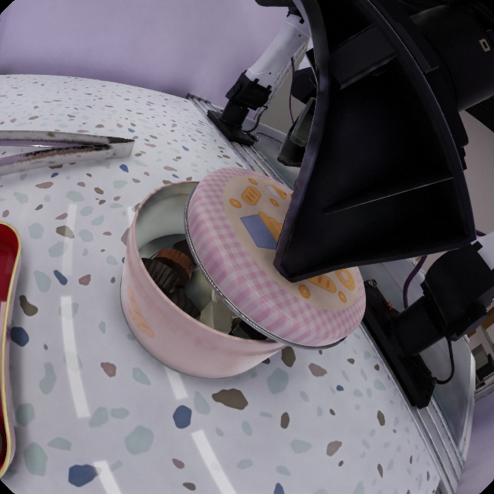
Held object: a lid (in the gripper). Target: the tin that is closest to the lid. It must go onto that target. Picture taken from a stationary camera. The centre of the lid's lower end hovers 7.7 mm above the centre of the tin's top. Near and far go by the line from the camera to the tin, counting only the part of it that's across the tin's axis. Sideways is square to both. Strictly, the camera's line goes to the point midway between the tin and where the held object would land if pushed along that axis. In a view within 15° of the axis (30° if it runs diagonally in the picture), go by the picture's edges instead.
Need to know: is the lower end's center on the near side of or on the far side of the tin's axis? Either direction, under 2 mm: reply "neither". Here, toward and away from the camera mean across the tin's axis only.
Far side
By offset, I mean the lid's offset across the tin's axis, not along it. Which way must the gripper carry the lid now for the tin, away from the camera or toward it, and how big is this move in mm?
Toward the camera, 13.1 mm.
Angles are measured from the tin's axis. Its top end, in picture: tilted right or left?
right
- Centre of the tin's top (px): (240, 242)
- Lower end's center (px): (284, 248)
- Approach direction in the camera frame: [-0.46, 0.67, 0.58]
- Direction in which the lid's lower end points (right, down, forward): [-0.53, 0.62, 0.58]
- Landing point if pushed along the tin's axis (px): (278, 256)
